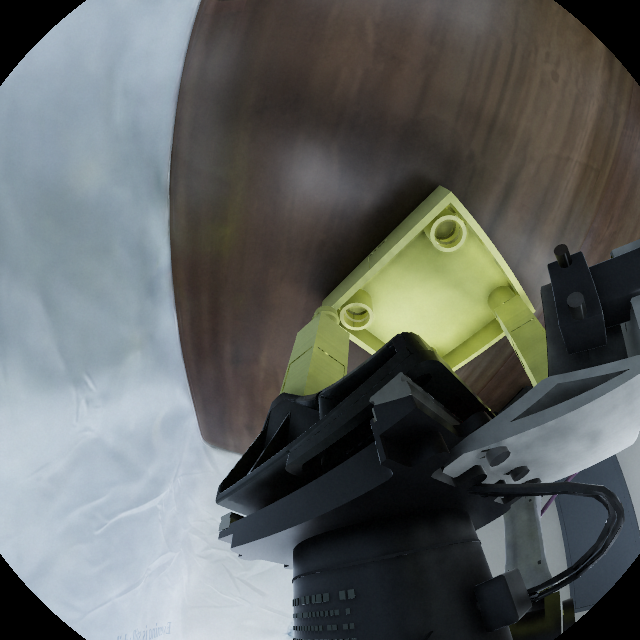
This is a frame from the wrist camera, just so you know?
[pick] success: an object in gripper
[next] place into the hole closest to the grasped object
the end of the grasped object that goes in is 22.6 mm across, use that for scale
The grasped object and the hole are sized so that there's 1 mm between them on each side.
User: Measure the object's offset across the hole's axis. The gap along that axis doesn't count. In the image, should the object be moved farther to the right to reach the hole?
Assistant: Yes
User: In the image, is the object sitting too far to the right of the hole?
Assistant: No
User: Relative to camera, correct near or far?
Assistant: Far
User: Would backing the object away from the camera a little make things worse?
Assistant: No
